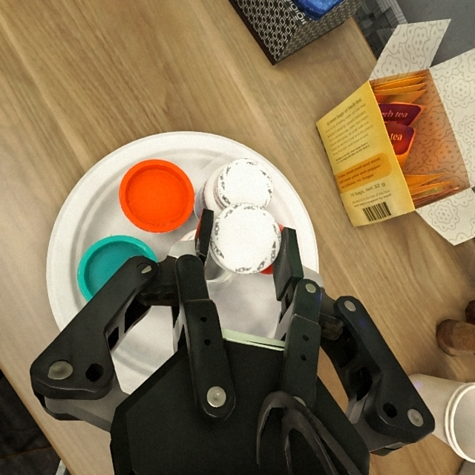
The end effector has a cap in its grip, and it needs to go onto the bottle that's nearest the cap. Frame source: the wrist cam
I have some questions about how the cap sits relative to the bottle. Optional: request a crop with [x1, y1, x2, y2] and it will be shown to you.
[180, 190, 330, 340]
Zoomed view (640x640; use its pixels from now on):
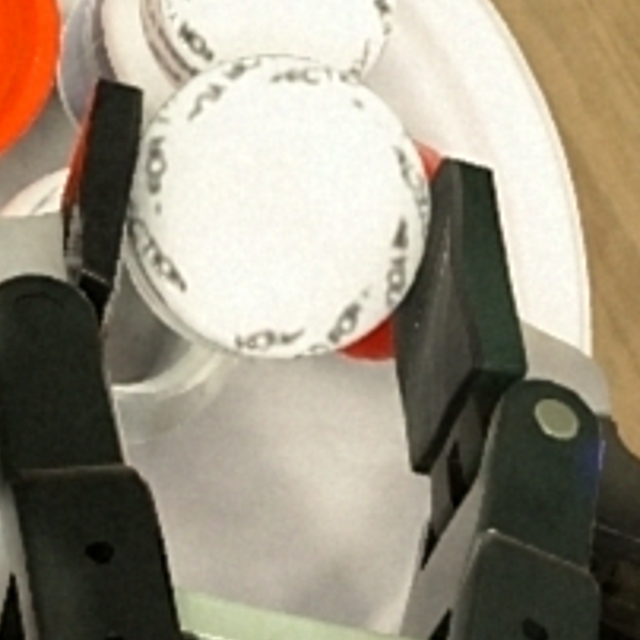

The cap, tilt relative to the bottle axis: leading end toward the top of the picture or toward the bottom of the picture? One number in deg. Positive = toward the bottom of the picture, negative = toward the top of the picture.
2
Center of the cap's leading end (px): [255, 221]
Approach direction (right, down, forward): [-0.29, 0.10, 0.95]

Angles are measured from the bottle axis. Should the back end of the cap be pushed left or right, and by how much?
Right, 6°

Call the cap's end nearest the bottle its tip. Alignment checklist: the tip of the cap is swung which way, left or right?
right
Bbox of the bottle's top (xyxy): [38, 193, 242, 402]

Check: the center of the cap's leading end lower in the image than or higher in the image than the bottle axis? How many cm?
Higher, 0.99 cm

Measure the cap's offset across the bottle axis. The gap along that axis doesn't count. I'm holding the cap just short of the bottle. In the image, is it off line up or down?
up
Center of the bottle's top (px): [143, 297]
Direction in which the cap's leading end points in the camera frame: [-0.19, 0.13, 0.97]
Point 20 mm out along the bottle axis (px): [176, 291]
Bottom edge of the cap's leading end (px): [256, 360]

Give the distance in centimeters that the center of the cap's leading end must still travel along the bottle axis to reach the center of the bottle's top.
Can't tell exactly from nearly end-on: roughly 0.10 to 2.30 cm. A look from the side would settle it.

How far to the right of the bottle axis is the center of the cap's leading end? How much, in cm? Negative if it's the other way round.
1.14

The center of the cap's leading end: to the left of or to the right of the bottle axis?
Right
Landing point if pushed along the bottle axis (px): [217, 232]
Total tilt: 6°
